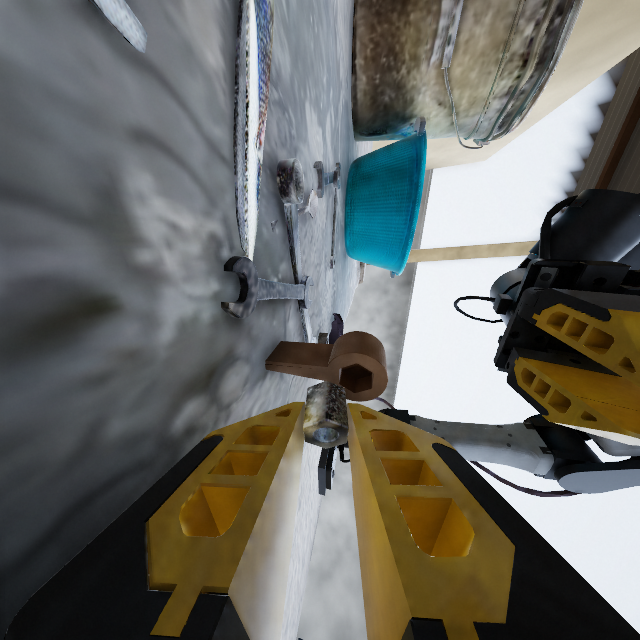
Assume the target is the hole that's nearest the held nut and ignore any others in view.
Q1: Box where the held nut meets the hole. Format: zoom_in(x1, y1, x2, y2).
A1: zoom_in(260, 340, 390, 470)
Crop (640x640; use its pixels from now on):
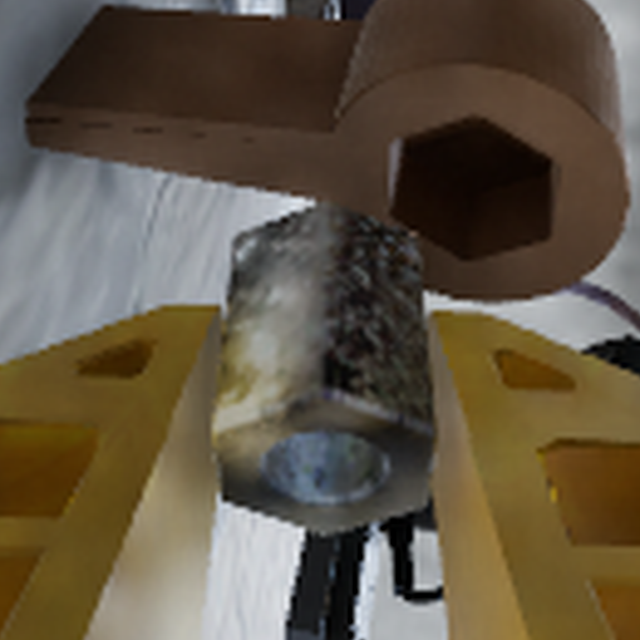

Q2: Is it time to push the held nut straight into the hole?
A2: No. Swing the held nut's rear end 11° to the left and 5° nearer to the camera, pivoting on its leading end. Shift the held nut 13.1 mm to the right and 2.5 mm further from the camera. Then guide it straight in.
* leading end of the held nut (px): [326, 272]
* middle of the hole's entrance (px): [471, 191]
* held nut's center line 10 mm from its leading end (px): [325, 369]
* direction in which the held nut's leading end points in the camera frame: [0.03, -0.51, 0.86]
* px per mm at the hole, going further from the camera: 7.1
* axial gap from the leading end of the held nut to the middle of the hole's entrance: 18.7 mm
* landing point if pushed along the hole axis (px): [358, 148]
